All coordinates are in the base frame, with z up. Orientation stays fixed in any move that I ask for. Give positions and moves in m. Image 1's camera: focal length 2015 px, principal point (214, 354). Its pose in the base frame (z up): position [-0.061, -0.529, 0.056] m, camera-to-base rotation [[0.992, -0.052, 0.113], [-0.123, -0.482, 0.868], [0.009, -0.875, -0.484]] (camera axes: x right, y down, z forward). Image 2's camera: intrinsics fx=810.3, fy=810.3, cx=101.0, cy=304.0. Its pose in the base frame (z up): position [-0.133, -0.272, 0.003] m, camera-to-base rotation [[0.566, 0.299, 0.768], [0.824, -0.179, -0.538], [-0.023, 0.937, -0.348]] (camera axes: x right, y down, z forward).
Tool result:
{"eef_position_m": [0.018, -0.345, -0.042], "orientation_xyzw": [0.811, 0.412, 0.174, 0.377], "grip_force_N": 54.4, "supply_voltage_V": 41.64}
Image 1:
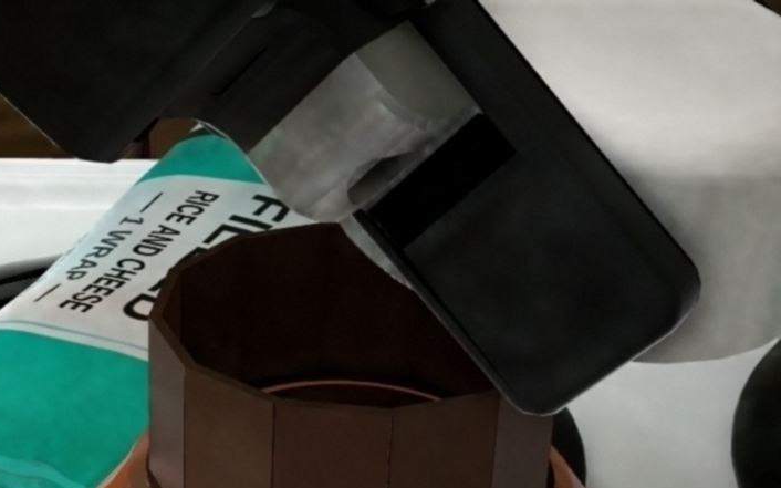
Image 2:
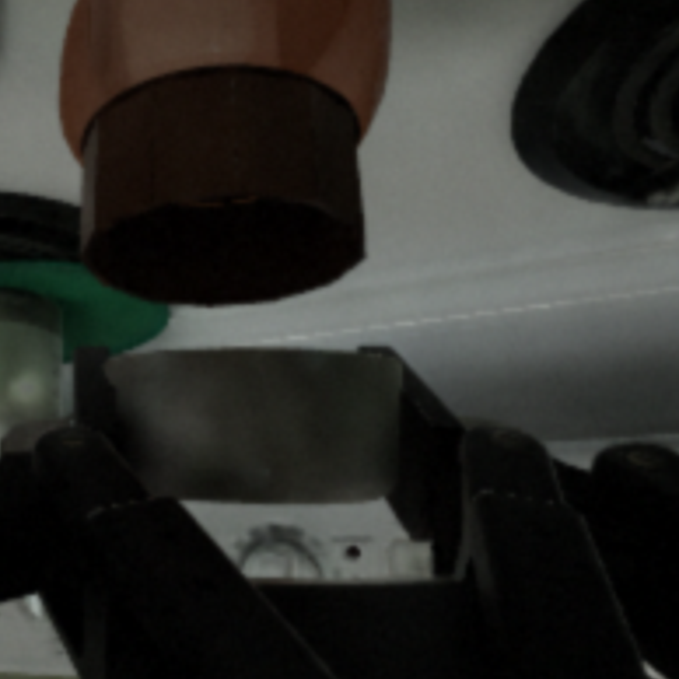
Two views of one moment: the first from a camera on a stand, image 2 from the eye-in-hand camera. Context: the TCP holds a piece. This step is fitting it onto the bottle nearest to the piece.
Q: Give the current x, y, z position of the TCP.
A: [0.018, -0.345, -0.042]
